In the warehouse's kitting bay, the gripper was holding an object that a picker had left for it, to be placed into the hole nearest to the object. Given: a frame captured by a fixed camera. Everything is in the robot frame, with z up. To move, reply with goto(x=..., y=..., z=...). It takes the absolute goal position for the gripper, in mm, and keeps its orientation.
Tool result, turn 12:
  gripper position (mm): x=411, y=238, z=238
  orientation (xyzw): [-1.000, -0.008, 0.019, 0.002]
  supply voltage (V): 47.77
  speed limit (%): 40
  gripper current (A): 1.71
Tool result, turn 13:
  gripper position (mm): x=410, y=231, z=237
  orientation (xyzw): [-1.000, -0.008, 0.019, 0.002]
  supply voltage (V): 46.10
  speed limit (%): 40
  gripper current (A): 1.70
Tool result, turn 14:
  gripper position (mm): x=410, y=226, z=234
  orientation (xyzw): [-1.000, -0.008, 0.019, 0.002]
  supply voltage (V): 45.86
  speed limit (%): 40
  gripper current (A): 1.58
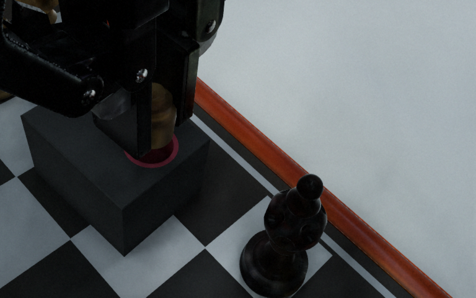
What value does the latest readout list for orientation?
[-1.000, -0.008, 0.019, 0.002]
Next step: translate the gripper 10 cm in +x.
goto(x=510, y=226, z=234)
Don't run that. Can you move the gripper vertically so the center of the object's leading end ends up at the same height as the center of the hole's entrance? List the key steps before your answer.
Now at x=410, y=226, z=234
Move by x=0, y=0, z=-12
x: 410 + 0 = 410
y: 226 + 0 = 226
z: 234 - 12 = 222
=> goto(x=410, y=226, z=222)
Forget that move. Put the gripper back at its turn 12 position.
goto(x=411, y=238, z=238)
